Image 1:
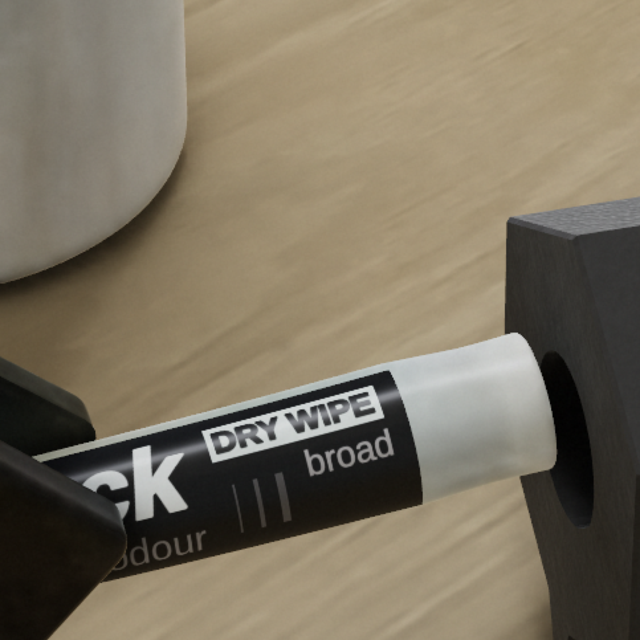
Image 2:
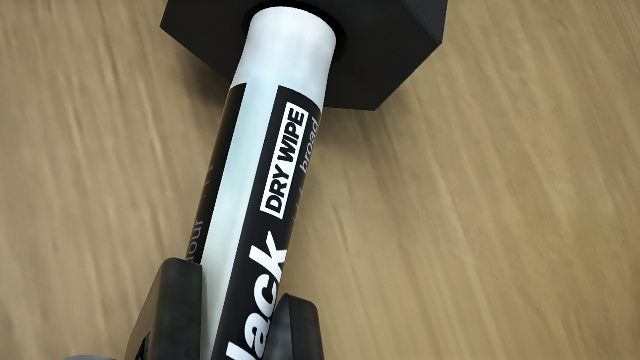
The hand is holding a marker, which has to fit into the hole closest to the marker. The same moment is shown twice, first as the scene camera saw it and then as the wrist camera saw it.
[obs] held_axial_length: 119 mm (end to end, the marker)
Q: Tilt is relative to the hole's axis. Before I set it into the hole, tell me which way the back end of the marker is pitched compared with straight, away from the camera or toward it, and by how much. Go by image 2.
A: Away from the camera by 5°

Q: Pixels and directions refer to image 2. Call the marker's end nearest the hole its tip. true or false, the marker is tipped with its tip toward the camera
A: true

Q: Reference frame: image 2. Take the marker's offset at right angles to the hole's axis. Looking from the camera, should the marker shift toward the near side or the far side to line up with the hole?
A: Far side

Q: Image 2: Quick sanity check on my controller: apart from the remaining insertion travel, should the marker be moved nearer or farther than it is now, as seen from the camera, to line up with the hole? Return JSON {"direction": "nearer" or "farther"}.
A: {"direction": "farther"}
